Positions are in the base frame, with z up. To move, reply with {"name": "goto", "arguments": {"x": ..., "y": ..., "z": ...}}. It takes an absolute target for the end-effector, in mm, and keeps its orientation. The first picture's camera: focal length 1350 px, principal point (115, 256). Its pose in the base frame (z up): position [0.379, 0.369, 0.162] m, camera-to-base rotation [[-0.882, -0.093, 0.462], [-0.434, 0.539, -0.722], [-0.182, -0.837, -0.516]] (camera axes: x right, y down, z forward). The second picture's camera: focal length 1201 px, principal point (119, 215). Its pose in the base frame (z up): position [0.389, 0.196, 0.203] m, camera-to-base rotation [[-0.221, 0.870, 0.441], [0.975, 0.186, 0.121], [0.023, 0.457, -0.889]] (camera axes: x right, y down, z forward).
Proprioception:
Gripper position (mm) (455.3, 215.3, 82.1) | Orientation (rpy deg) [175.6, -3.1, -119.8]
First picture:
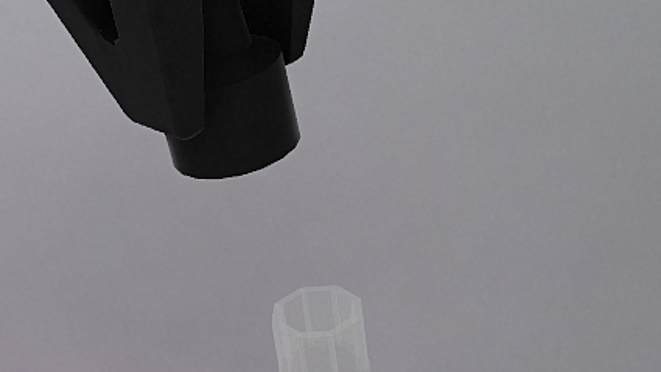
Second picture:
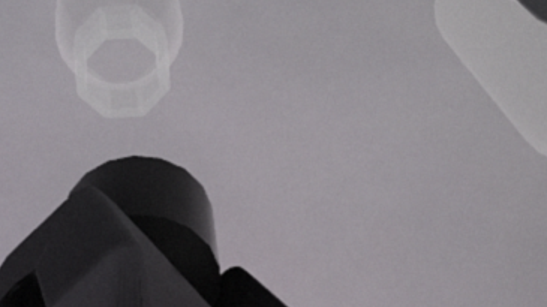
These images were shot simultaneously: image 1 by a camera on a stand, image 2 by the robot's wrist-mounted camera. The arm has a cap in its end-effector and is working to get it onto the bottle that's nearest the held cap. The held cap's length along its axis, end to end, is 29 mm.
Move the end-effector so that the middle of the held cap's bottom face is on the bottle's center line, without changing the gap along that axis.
{"name": "goto", "arguments": {"x": 447.7, "y": 212.5, "z": 82.1}}
